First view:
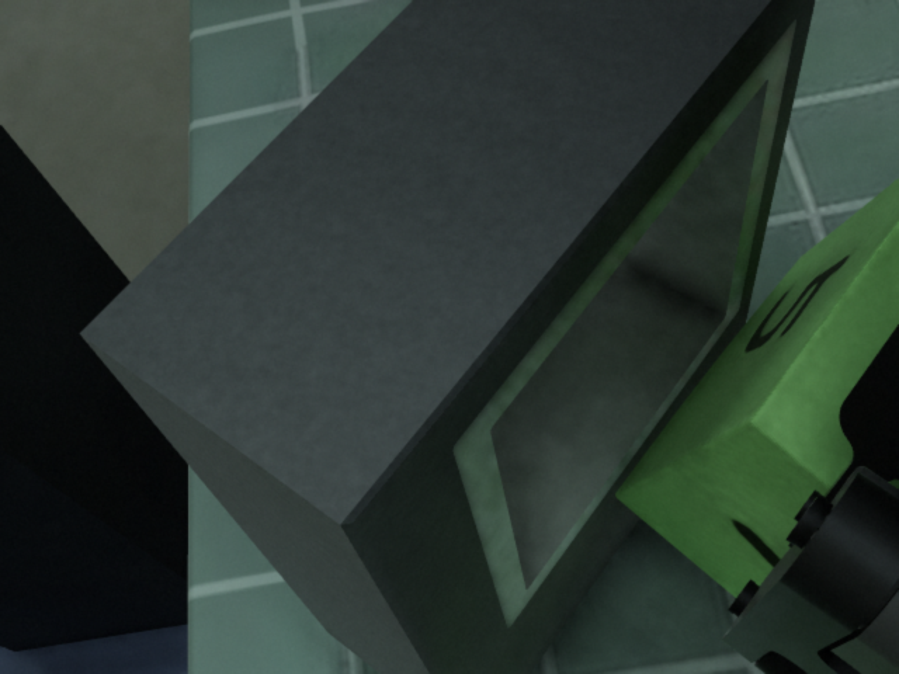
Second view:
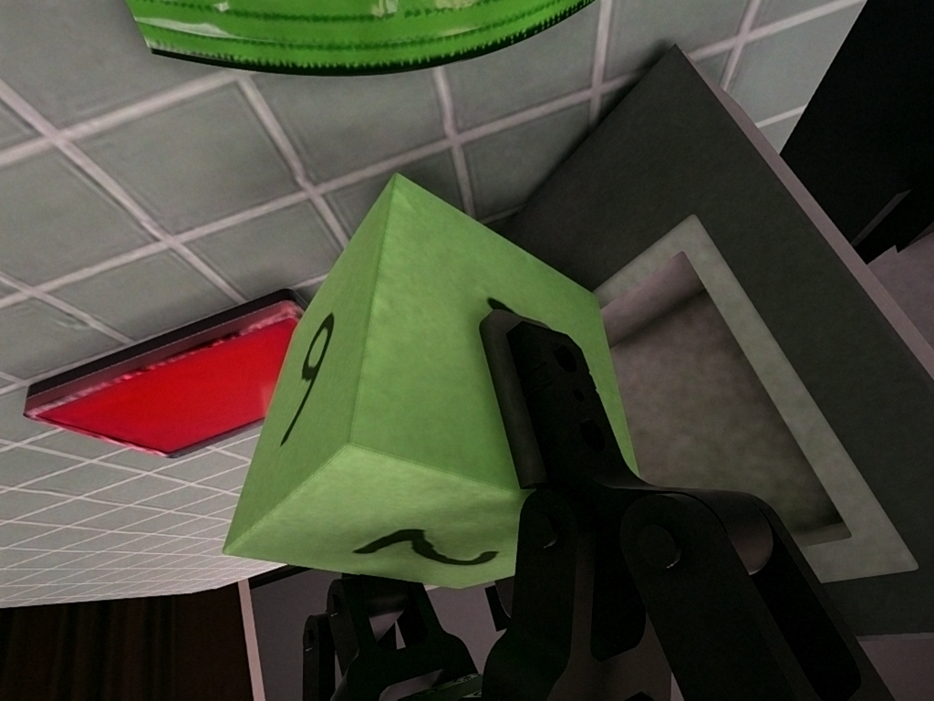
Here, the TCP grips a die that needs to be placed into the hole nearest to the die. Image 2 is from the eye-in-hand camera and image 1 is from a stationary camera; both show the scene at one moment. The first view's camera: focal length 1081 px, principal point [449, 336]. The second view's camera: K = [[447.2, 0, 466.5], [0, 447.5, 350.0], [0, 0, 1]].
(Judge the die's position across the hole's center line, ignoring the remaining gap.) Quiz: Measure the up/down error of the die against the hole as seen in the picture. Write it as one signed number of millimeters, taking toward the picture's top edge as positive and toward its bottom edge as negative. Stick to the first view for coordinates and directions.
+18.9 mm

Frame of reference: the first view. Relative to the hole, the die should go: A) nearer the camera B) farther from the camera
A

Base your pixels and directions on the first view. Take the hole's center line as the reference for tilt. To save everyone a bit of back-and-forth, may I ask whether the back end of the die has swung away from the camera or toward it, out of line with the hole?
Away

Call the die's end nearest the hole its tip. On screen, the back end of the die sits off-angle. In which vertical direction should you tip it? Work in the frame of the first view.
Up

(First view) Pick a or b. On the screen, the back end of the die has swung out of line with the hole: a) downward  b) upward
a
